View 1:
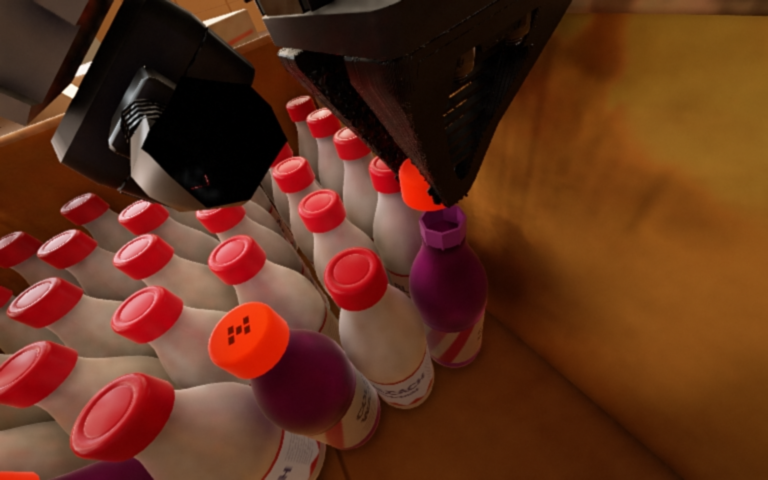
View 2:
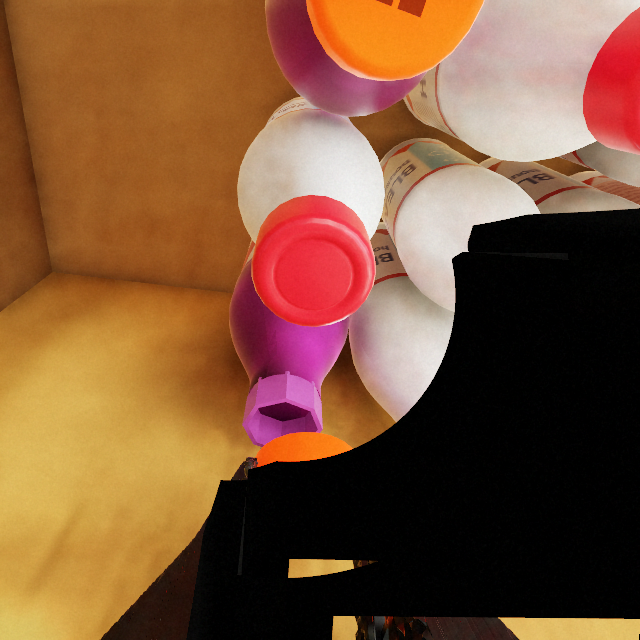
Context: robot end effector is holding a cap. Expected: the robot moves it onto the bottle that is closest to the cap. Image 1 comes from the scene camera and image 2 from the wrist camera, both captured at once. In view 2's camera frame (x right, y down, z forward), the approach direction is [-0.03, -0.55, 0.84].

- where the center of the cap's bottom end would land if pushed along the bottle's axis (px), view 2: [306, 430]
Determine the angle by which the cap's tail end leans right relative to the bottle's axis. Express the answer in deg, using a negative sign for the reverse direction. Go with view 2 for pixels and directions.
0
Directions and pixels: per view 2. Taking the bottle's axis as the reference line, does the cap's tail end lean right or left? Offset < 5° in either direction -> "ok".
ok
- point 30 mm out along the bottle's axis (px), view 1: [438, 169]
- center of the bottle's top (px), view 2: [282, 427]
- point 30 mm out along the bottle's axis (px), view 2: [276, 521]
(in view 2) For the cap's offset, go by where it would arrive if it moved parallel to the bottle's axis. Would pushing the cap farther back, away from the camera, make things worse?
Yes
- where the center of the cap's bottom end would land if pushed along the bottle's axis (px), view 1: [433, 210]
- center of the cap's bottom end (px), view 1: [431, 191]
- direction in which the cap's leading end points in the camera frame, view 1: [0.20, 0.67, 0.71]
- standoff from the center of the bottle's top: 13 mm
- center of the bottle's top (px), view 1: [442, 217]
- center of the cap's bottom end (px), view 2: [306, 467]
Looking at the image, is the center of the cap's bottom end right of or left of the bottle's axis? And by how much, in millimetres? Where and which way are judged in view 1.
4 mm left
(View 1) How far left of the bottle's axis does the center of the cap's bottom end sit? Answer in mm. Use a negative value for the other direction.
4
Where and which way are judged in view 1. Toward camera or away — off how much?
6 mm away from the camera.
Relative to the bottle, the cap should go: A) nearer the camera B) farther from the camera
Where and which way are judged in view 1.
A
